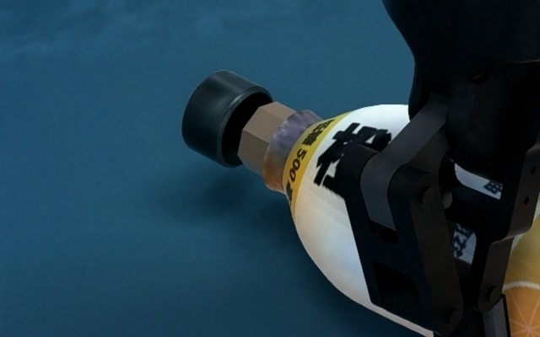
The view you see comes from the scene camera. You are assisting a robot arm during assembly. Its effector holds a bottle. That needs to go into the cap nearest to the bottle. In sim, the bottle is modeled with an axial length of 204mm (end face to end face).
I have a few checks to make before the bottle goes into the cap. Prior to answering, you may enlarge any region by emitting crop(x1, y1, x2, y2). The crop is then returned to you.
crop(220, 40, 390, 210)
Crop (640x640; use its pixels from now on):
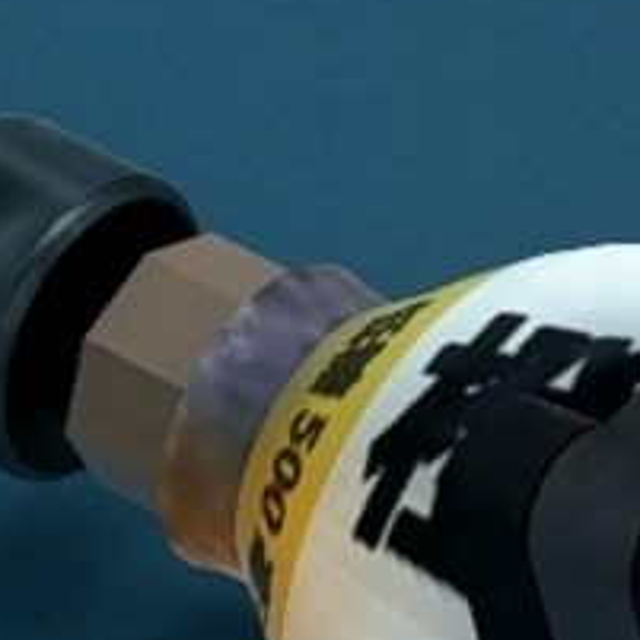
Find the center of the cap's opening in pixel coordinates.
[101, 335]
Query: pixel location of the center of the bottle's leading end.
[154, 358]
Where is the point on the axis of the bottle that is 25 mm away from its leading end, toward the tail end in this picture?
[374, 471]
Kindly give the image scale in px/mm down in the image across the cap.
11.2
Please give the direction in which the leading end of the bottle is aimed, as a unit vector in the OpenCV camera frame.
[-0.76, -0.40, 0.50]
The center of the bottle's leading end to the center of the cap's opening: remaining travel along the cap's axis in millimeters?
4.7 mm
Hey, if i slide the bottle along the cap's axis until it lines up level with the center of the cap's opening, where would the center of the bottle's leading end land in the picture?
[114, 337]
